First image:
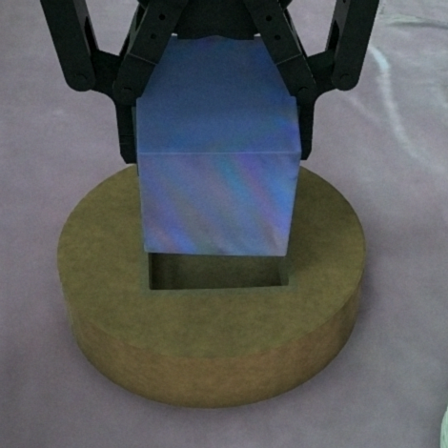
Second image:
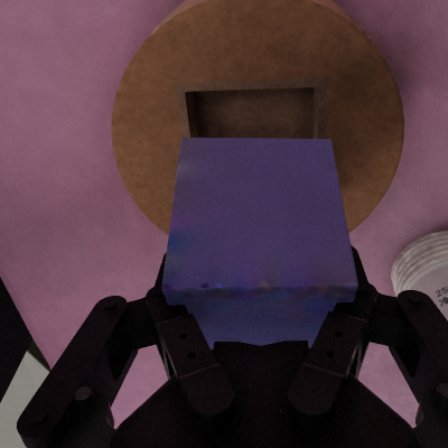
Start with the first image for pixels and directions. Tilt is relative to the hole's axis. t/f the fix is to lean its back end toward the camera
false

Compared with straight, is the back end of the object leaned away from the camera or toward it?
Toward the camera

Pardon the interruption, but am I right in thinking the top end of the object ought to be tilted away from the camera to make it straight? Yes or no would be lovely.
Yes

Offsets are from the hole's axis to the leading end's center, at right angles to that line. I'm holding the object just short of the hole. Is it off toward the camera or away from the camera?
It's off toward the camera.

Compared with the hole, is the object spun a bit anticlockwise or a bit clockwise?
clockwise

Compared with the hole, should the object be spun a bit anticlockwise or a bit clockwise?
anticlockwise
